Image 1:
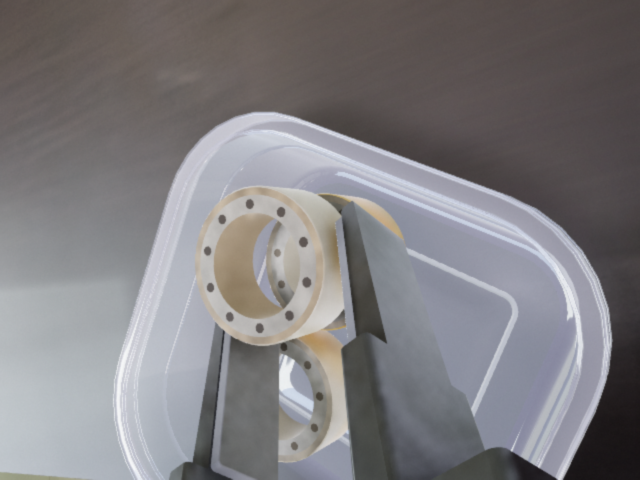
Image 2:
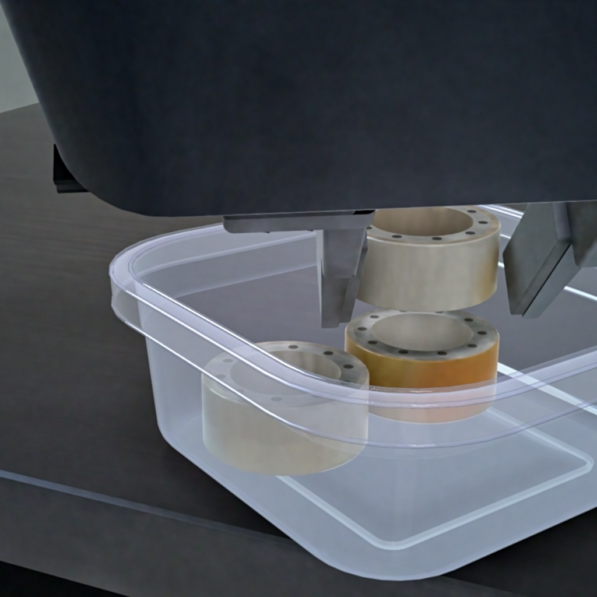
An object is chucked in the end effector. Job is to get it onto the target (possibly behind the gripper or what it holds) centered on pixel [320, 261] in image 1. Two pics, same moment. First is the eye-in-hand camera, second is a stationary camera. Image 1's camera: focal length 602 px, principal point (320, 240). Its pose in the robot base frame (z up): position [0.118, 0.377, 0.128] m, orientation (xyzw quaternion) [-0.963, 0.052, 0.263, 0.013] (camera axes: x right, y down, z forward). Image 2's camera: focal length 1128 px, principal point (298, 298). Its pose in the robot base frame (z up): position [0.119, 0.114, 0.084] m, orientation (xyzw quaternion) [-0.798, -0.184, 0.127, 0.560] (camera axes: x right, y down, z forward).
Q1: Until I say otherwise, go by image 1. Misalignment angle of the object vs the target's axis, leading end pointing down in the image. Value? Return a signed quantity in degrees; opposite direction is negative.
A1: -1.3
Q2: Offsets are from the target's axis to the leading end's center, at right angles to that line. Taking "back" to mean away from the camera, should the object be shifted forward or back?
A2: forward
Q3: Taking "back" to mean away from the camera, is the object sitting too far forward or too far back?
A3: too far back
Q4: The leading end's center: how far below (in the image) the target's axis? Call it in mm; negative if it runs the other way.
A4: -0.4
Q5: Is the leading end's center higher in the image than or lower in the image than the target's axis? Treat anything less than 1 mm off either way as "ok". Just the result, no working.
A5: ok
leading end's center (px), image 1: (292, 262)
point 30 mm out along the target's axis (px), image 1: (261, 265)
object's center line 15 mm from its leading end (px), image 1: (261, 265)
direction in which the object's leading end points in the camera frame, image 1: [0.50, -0.02, 0.87]
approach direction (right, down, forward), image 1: [0.51, 0.00, 0.86]
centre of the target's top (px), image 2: (421, 330)
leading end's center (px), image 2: (418, 284)
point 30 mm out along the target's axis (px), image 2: (426, 222)
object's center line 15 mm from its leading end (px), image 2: (420, 229)
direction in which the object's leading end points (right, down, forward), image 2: [0.00, 0.93, 0.36]
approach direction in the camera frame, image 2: [0.00, 0.94, 0.34]
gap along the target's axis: 12.8 mm
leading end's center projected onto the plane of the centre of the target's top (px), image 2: (416, 329)
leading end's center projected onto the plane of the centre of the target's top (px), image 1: (315, 260)
